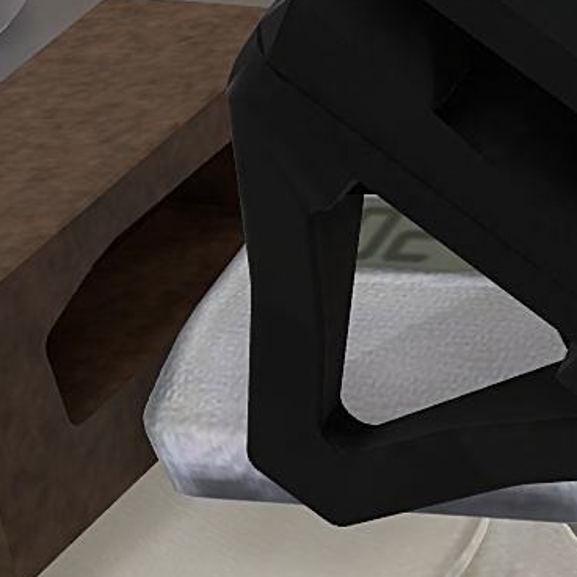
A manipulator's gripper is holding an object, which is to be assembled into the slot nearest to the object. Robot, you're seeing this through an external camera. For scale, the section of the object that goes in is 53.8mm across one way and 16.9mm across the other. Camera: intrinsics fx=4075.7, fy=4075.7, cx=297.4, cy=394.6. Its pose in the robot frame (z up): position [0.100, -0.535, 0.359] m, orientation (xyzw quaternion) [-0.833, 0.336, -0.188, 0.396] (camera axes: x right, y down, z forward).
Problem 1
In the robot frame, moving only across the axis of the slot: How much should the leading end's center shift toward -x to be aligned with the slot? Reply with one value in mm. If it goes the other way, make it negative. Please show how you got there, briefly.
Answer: Move toward the bottom of the picture ≈ -6.1 mm, along [-0.48, -0.36, -0.80]
Move further from the camera ≈ -8.0 mm, along [0.85, 0.04, -0.53]
x: -6.1 × -0.48 + -8.0 × 0.85 = -3.9 mm
Answer: +3.9

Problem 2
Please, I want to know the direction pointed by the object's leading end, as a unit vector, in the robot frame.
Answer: [-0.29, 0.90, -0.31]

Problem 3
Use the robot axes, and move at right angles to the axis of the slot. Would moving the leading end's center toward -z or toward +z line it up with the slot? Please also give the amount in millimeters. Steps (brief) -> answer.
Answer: Move toward the bottom of the picture ≈ -6.1 mm, along [-0.48, -0.36, -0.80]
Move further from the camera ≈ -8.0 mm, along [0.85, 0.04, -0.53]
z: -6.1 × -0.8 + -8.0 × -0.53 = 9.1 mm
Answer: 9.1 mm +z

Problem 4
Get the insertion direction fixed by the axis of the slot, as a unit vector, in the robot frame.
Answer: [-0.22, 0.93, -0.28]

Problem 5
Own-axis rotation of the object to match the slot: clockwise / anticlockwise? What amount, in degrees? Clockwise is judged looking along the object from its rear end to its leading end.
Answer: 7 degrees clockwise

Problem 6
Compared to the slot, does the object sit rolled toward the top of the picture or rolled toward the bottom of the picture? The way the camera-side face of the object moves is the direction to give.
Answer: Down

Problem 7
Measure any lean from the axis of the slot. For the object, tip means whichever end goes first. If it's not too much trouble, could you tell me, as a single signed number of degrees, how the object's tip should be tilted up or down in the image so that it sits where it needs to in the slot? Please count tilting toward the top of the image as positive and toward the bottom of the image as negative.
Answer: +4°

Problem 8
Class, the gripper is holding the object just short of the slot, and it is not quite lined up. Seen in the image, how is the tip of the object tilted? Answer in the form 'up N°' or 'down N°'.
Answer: down 4°

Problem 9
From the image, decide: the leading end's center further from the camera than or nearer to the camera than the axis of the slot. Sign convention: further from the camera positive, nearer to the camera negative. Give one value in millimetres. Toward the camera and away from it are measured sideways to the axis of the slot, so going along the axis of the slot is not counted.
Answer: +8.0

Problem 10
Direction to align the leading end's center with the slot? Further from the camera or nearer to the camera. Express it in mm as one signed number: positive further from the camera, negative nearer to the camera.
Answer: -8.0

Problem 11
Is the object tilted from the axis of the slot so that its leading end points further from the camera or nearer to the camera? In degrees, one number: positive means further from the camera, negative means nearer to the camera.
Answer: -3

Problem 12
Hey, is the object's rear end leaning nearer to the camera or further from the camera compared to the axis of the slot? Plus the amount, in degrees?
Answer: 3 degrees further

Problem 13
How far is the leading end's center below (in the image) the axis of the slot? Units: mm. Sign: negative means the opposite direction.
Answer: +6.1

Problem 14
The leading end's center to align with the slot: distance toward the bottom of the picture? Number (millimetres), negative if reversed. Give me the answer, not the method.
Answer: -6.1
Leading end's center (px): (237, 318)
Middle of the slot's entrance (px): (176, 261)
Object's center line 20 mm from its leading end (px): (377, 325)
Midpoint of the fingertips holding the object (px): (384, 340)
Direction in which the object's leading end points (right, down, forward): [-0.86, -0.05, 0.50]
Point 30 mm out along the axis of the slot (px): (380, 286)
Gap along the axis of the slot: 4.8 mm
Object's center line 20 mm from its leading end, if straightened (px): (372, 336)
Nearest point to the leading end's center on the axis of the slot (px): (207, 265)
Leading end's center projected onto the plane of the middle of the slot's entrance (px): (206, 314)
